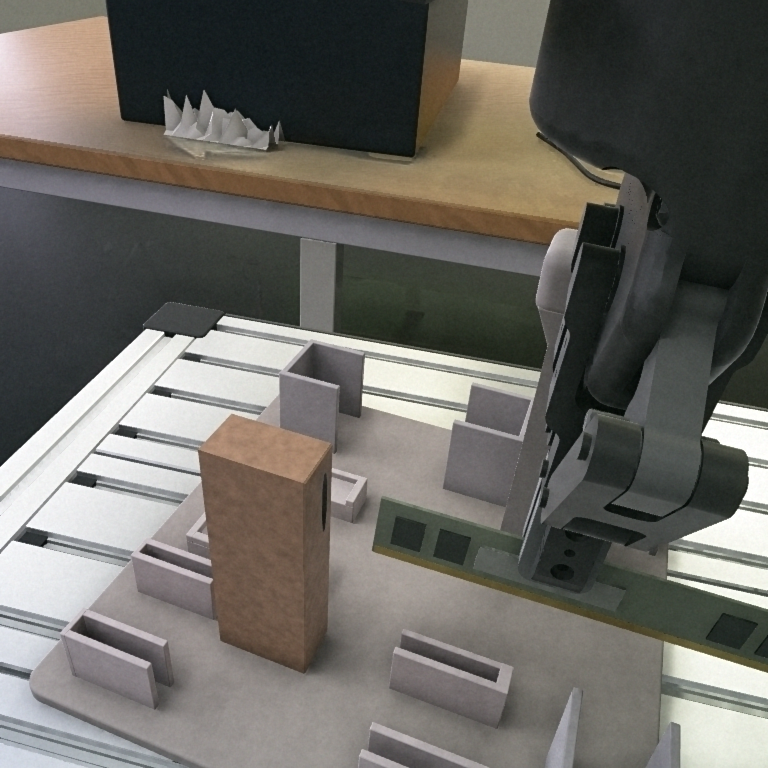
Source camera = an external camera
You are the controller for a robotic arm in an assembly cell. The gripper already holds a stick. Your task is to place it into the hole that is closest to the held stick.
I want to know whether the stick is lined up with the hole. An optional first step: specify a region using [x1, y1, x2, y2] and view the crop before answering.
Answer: [180, 350, 590, 760]
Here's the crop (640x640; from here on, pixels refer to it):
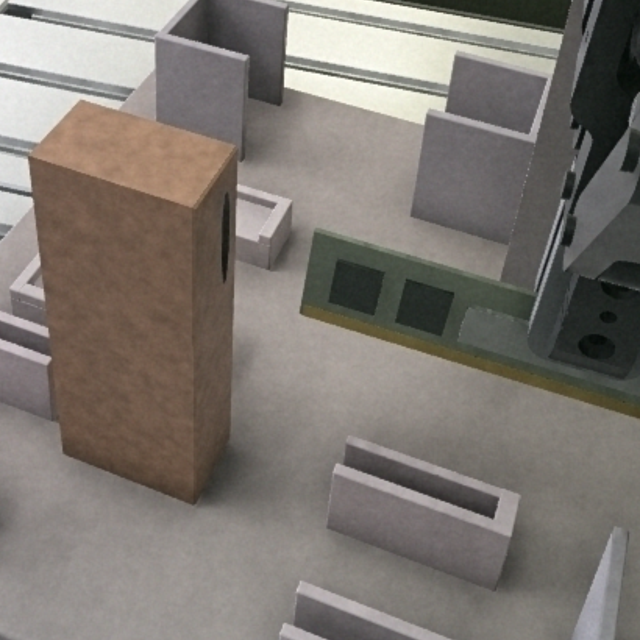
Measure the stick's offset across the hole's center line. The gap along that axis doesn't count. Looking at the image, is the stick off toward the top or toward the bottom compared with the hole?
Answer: It's off toward the bottom of the image.
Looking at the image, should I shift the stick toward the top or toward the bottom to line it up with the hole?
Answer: Shift it toward the top of the image.
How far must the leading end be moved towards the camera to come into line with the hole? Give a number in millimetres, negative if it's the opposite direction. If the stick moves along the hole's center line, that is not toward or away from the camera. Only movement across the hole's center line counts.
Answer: +4
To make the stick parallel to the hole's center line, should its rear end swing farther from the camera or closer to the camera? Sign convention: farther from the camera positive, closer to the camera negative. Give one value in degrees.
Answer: -6
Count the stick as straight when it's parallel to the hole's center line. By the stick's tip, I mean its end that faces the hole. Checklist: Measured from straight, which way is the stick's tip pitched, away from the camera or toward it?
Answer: The tip is pitched 6° toward the camera.
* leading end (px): (306, 271)
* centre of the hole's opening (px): (225, 238)
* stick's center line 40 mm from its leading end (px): (496, 328)
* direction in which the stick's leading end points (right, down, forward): [-0.96, -0.26, 0.14]
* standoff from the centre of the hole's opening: 18 mm
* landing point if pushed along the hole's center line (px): (228, 246)
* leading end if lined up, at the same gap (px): (305, 264)
